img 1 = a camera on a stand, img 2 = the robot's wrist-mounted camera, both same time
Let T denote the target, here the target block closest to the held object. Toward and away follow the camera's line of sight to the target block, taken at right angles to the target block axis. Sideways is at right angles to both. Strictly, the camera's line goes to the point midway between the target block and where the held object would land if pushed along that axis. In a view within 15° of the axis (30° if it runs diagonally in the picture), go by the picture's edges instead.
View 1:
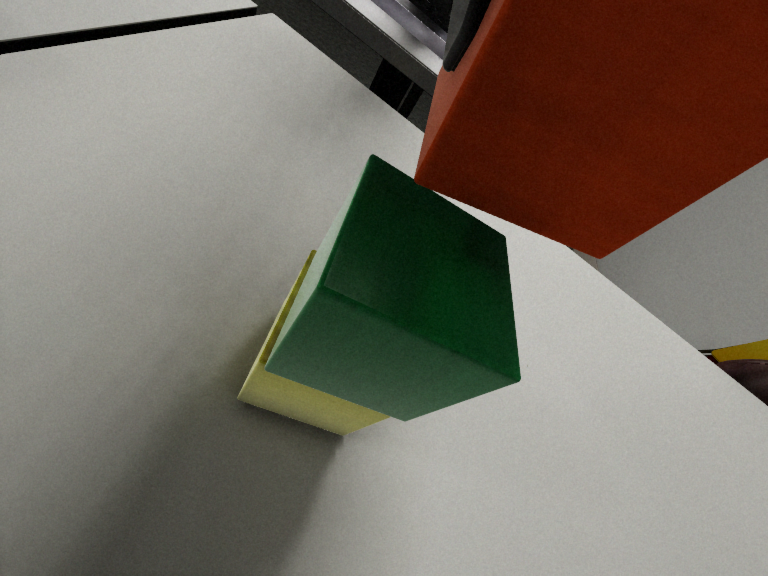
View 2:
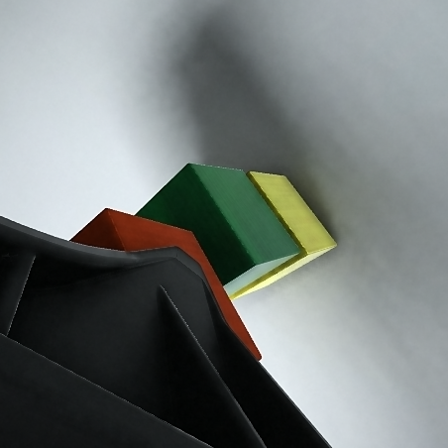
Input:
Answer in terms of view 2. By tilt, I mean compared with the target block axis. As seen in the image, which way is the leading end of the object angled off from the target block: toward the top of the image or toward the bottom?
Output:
bottom
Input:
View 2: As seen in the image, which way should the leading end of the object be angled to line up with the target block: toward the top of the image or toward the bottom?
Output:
top
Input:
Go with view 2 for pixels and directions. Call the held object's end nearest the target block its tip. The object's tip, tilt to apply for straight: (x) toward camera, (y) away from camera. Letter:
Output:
x
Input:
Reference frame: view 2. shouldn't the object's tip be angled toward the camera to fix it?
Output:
yes
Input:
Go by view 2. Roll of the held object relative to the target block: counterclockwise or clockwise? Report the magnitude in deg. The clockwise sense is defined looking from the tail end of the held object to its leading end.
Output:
1 degree counterclockwise
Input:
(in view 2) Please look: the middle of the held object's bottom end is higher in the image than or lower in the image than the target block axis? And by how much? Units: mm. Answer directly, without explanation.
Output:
29.2 mm lower
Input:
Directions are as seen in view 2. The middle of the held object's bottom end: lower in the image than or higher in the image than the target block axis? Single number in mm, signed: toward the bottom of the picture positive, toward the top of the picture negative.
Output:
29.2
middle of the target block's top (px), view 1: (439, 254)
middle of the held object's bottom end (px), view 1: (509, 159)
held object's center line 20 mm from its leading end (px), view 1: (567, 85)
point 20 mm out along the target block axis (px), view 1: (498, 198)
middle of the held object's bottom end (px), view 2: (172, 321)
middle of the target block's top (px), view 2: (177, 243)
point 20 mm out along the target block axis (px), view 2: (148, 247)
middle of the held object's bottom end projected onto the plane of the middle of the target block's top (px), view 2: (197, 311)
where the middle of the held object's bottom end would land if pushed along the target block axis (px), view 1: (466, 204)
